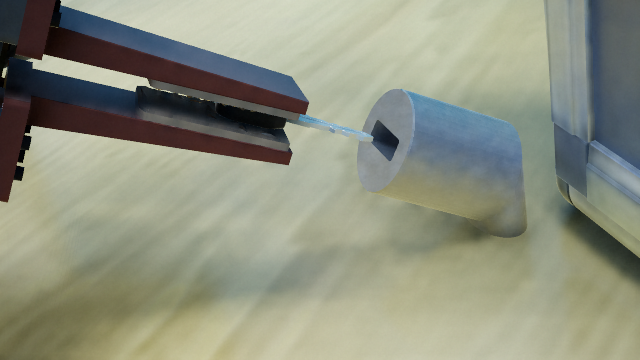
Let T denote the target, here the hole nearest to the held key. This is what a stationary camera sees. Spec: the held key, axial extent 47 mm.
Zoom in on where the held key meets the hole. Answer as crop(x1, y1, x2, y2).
crop(270, 30, 470, 230)
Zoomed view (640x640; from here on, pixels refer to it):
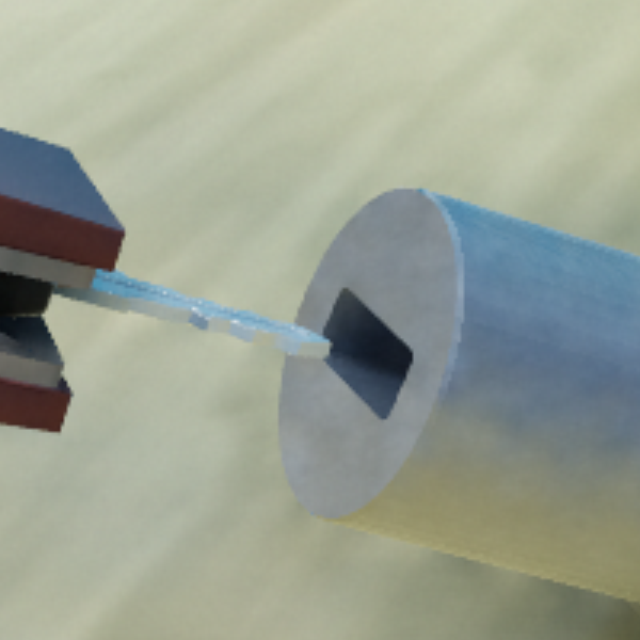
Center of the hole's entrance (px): (364, 352)
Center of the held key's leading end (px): (328, 349)
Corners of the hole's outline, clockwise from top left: (343, 283), (415, 353), (385, 424), (314, 351)
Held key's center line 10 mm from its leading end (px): (216, 318)
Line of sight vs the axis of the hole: 62 degrees
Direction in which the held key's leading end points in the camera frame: [0.95, 0.25, 0.17]
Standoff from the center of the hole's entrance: 8.7 mm
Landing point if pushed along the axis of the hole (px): (415, 373)
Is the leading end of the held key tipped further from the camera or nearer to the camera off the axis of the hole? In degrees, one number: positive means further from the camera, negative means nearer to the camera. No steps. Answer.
-15
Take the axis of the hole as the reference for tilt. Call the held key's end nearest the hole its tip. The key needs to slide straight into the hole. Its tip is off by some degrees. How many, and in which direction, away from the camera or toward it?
15 degrees, toward the camera.
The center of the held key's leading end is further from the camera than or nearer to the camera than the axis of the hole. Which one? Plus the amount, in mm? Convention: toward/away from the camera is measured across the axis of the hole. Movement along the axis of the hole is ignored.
10.2 mm nearer
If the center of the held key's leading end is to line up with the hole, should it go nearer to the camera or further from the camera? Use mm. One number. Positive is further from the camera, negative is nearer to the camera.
10.2
